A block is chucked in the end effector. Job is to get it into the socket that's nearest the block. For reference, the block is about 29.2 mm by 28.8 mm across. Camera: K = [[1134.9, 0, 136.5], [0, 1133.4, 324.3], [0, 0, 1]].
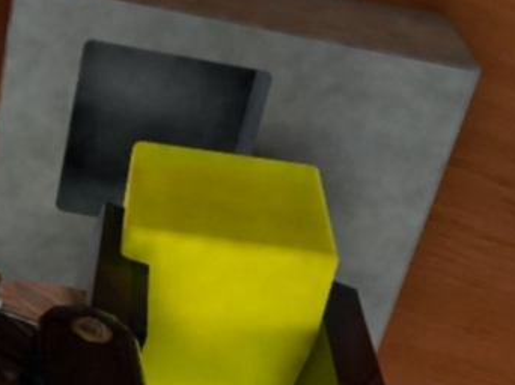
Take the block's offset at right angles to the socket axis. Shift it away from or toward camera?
Toward
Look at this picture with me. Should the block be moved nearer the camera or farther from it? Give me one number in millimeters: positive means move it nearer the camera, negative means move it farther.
+11.8 mm
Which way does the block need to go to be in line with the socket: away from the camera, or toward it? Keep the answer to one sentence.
It needs to go toward the camera.
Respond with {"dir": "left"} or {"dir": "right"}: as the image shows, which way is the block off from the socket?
{"dir": "right"}
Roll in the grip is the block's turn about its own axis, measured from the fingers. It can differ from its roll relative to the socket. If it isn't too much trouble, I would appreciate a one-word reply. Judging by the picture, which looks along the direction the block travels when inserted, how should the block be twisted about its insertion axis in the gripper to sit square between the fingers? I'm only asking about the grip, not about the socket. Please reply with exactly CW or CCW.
CW
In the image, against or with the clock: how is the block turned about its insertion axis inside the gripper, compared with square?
against the clock
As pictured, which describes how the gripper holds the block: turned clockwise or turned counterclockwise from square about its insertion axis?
It's held turned counterclockwise from square.
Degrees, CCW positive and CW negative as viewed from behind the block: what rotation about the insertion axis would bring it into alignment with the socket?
-2°
